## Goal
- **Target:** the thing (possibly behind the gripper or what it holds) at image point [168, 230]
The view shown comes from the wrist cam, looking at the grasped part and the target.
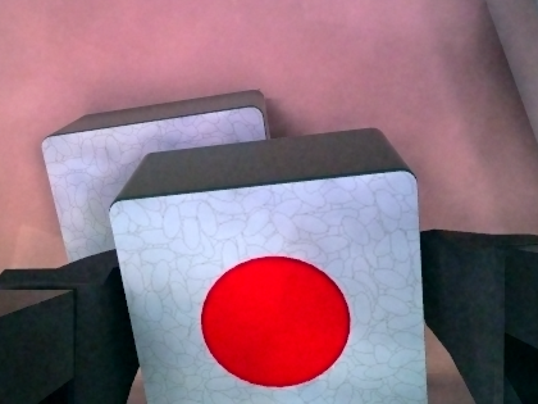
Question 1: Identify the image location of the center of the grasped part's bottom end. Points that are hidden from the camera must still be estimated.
x=273, y=250

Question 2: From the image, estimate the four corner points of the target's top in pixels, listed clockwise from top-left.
x=36, y=137, x=263, y=103, x=294, y=319, x=84, y=343

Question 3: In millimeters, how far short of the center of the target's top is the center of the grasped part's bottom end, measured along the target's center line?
3.4 mm

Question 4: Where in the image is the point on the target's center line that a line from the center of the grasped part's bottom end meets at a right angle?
x=165, y=238

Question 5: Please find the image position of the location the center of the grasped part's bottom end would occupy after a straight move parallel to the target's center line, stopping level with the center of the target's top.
x=273, y=242

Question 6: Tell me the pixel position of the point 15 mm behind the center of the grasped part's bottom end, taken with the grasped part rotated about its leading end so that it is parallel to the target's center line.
x=274, y=294

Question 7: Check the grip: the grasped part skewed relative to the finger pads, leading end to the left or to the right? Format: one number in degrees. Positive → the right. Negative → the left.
0

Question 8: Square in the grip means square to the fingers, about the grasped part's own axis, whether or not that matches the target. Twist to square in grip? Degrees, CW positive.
+2°

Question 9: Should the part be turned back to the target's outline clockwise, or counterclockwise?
counterclockwise

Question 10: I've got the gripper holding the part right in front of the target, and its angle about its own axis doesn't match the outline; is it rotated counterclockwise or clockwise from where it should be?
It's rotated 2° clockwise from where it should be.

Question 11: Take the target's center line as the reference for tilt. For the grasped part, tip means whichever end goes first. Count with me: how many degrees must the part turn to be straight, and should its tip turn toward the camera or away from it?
3 degrees, away from the camera.

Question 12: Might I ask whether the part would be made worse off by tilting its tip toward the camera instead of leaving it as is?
Yes

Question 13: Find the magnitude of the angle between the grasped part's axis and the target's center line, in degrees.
3

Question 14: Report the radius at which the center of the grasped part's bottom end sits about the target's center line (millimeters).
17.4
